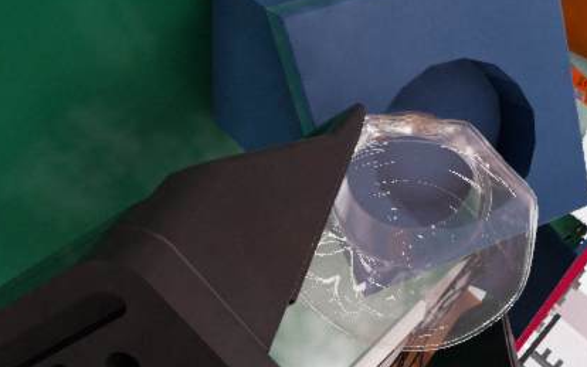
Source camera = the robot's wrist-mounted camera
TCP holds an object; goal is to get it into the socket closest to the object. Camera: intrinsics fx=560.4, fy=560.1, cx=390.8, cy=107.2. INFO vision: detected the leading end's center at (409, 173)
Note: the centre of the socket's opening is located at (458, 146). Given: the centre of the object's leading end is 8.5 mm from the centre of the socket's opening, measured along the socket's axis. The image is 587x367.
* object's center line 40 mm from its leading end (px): (405, 248)
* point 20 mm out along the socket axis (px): (485, 165)
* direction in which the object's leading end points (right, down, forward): [0.05, -0.35, 0.94]
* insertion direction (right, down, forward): [-0.30, -0.21, 0.93]
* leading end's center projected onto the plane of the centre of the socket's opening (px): (400, 164)

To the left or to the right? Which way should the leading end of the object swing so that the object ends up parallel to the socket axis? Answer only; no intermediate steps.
left

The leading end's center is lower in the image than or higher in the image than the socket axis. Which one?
lower

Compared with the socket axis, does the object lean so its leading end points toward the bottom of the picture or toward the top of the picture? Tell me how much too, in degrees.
up, 7.5°

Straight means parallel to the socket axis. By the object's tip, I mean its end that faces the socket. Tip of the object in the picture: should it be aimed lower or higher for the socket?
lower
